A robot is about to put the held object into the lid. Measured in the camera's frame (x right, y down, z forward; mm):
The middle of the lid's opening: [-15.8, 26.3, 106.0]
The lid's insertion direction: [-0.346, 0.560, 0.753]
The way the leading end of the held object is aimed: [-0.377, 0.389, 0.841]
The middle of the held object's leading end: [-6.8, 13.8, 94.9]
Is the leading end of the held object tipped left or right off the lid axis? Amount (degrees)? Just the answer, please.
2.3 degrees left
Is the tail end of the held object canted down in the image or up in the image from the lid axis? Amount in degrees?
11.0 degrees down
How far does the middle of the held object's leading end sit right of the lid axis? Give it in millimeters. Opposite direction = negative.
+2.8
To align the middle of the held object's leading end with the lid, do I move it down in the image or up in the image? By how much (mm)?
3.3 mm down
